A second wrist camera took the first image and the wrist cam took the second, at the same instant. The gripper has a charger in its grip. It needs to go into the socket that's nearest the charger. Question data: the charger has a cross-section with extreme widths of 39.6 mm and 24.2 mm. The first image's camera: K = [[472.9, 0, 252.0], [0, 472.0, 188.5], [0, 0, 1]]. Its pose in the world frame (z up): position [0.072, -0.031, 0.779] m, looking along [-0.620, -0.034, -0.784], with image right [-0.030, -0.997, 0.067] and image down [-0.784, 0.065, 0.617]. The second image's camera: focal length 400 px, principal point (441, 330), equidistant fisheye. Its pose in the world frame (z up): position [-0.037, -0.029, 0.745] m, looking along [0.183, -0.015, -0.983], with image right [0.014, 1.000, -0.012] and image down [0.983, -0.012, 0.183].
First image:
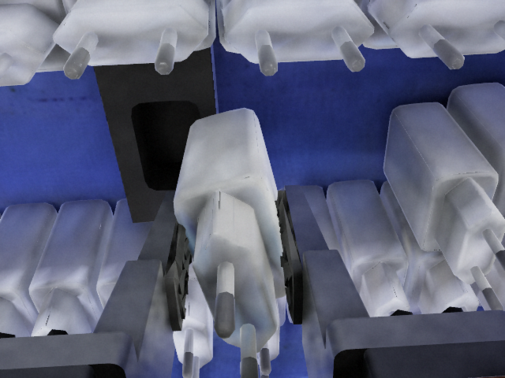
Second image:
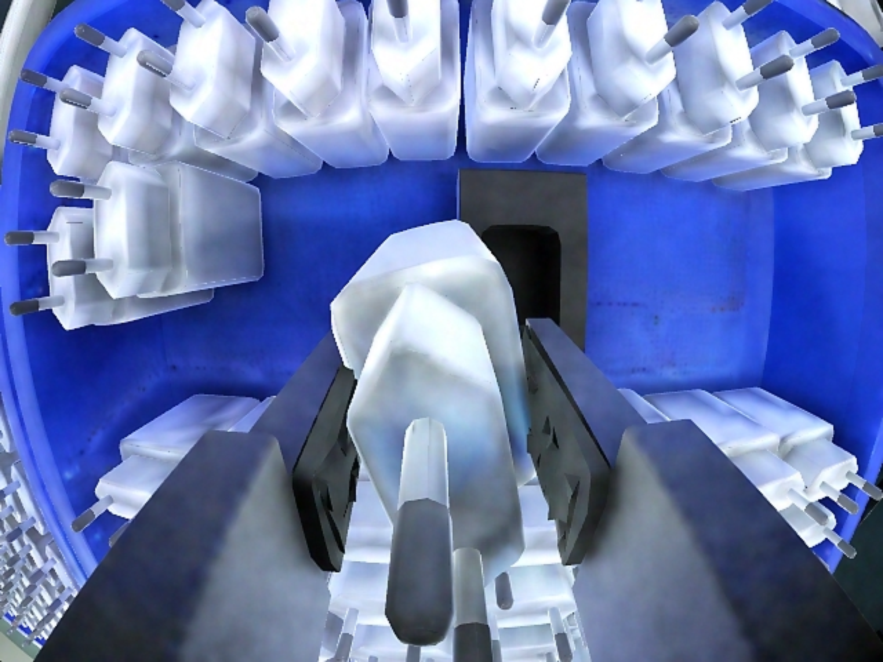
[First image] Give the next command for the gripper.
Tilt the charger's back end 3° right and 10° away from the camera, pivoting on its leading end. Twist it 12° clockwise, as seen from its back end. Shift the charger 24 mm left and 3 mm away from the camera. Then push it straight in.
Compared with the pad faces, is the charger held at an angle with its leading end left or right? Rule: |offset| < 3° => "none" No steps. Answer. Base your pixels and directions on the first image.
none
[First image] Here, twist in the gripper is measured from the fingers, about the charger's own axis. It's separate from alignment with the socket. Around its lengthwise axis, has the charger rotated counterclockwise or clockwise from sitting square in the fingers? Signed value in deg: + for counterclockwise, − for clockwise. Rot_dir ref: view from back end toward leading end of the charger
12
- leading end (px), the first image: (235, 162)
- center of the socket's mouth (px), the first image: (171, 148)
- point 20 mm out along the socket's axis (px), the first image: (167, 180)
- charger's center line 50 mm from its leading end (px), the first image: (236, 240)
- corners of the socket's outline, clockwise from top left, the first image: (128, 103), (198, 99), (208, 187), (147, 191)
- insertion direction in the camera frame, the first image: [-0.07, -0.62, 0.78]
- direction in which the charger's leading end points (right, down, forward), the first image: [-0.04, -0.47, 0.88]
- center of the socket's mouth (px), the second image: (521, 291)
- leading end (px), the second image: (440, 297)
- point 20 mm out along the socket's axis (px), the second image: (535, 298)
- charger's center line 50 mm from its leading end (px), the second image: (444, 391)
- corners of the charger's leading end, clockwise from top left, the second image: (377, 236), (469, 215), (498, 354), (415, 372)
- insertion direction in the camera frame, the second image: [0.01, -0.18, 0.98]
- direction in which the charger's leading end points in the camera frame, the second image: [-0.01, -0.36, 0.93]
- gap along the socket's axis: 13 mm
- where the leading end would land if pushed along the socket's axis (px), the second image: (441, 293)
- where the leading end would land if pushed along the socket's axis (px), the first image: (234, 143)
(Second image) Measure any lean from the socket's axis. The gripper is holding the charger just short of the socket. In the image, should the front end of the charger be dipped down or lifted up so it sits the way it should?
down
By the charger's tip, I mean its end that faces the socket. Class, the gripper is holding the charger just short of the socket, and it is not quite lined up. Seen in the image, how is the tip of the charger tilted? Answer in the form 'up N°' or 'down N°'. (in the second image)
up 10°
